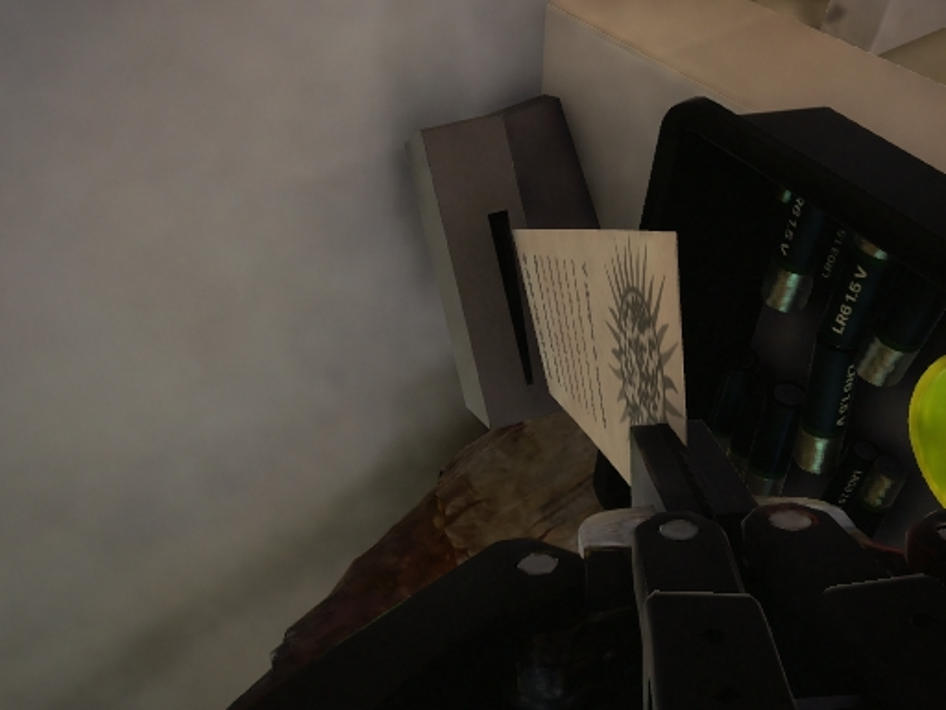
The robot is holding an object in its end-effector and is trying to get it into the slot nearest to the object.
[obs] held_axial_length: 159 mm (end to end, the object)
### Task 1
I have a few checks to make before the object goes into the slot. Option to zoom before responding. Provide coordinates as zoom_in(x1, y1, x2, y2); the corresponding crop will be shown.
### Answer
zoom_in(360, 80, 890, 610)
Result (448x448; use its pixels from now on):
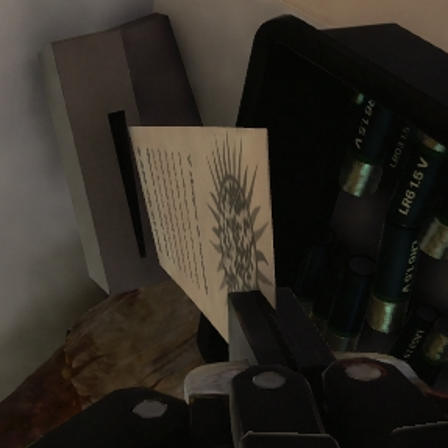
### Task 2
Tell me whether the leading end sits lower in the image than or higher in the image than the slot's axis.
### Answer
Lower
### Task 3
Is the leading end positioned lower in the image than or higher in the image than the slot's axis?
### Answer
Lower
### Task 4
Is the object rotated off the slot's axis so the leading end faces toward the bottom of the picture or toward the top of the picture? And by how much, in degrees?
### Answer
Up, 1 deg
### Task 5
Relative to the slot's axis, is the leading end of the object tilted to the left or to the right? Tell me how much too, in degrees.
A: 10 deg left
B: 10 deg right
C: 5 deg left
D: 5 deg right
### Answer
D
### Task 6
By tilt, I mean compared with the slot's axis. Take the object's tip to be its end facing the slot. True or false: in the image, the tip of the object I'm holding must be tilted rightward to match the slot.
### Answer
False
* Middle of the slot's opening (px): [127, 186]
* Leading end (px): [144, 196]
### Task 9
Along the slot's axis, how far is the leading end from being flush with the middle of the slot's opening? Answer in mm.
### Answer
Can't tell exactly from nearly end-on: probably 2 to 36 mm. A look from the side would help.
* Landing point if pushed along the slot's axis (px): [135, 193]
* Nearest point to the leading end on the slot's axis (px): [136, 188]
